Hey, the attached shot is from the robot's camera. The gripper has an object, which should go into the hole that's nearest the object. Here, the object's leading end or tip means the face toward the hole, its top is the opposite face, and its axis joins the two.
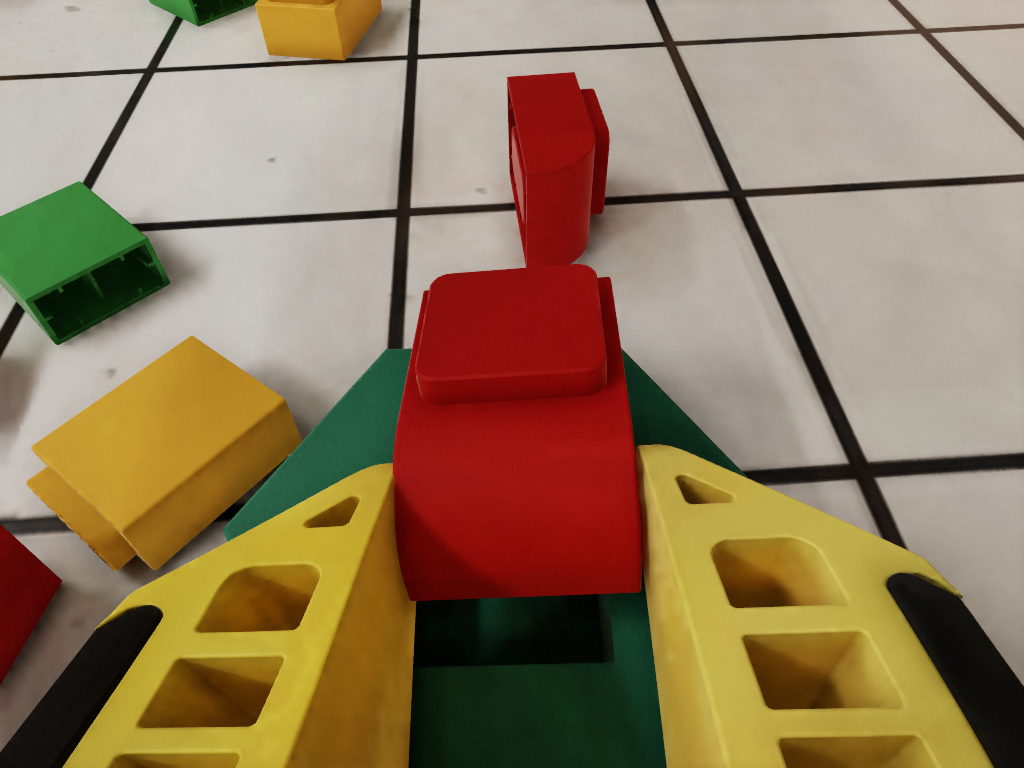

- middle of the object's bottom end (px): (525,466)
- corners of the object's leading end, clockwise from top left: (441,375), (612,364), (641,592), (409,601)
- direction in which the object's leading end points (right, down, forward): [0.10, 0.75, 0.65]
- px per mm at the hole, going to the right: 5.9
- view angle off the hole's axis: 30.3°
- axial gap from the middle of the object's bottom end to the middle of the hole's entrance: 11.3 mm
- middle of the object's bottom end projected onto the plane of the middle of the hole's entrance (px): (525,503)

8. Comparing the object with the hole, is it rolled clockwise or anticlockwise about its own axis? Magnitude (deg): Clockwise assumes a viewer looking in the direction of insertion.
1.7° clockwise

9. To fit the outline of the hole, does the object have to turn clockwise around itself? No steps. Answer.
no

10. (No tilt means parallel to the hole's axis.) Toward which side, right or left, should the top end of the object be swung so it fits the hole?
right

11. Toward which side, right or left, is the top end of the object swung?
left

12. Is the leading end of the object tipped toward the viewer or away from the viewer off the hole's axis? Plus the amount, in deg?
8.2° toward

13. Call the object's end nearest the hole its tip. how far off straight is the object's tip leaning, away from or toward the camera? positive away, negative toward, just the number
-8.2°

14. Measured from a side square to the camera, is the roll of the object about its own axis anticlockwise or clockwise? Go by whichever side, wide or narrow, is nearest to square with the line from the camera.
clockwise

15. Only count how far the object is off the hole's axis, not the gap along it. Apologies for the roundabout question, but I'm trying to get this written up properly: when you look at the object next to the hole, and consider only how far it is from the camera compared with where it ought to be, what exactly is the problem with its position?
It's too far from the camera
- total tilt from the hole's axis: 9.3°
